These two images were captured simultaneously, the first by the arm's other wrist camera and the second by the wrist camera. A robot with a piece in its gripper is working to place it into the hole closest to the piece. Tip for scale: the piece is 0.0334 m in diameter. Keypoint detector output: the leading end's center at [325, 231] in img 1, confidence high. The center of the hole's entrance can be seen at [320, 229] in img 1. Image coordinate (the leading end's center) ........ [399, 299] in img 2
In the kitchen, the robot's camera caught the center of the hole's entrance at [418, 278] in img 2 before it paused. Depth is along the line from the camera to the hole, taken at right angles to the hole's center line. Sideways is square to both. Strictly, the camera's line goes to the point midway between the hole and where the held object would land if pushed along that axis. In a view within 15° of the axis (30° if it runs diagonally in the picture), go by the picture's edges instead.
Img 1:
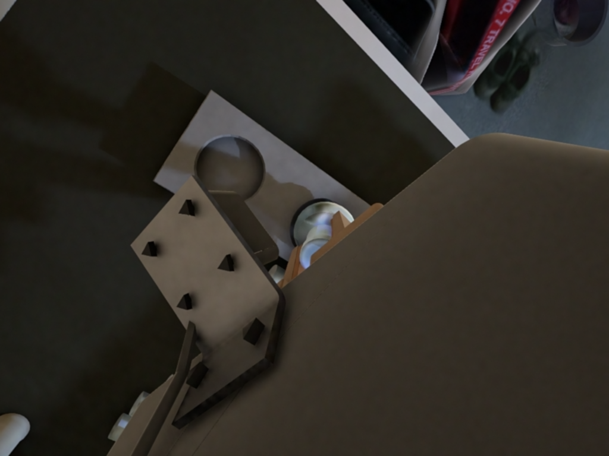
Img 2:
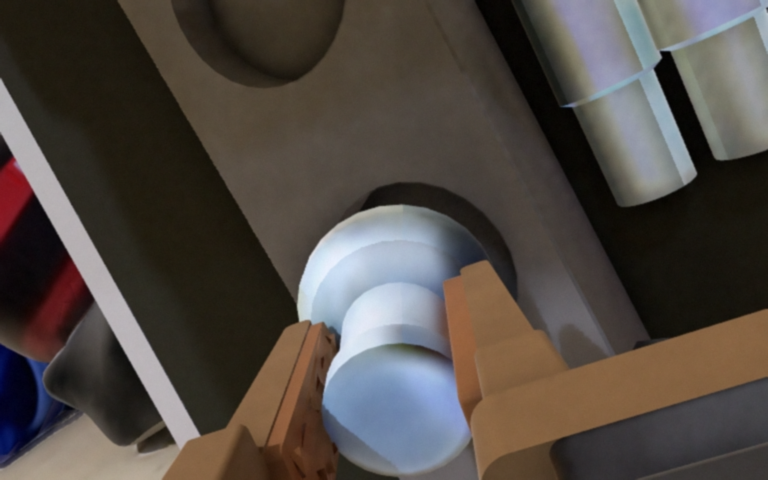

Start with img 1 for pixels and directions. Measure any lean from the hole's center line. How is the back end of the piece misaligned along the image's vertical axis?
Tilted down

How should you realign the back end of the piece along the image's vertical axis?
Tilt it up

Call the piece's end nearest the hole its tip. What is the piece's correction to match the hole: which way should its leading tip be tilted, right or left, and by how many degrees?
Left, 19 degrees

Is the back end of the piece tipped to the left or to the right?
left

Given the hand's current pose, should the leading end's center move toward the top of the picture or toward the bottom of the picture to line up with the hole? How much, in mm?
0 mm

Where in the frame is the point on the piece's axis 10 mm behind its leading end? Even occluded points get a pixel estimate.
[324, 238]

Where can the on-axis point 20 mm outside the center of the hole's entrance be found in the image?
[331, 236]

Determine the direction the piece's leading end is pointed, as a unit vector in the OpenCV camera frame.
[0.12, -0.35, 0.93]

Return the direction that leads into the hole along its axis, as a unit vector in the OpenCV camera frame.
[-0.22, -0.18, 0.96]

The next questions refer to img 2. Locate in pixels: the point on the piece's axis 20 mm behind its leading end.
[399, 359]

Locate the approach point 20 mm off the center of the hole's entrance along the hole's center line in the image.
[373, 328]

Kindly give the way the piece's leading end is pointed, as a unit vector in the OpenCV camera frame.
[0.02, -0.34, 0.94]

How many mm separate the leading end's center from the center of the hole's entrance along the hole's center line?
8 mm

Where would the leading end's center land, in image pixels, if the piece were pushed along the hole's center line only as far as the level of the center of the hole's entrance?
[416, 280]

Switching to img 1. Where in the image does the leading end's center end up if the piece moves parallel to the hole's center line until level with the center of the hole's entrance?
[321, 228]

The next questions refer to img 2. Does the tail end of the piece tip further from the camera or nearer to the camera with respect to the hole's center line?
nearer

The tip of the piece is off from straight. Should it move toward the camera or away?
toward
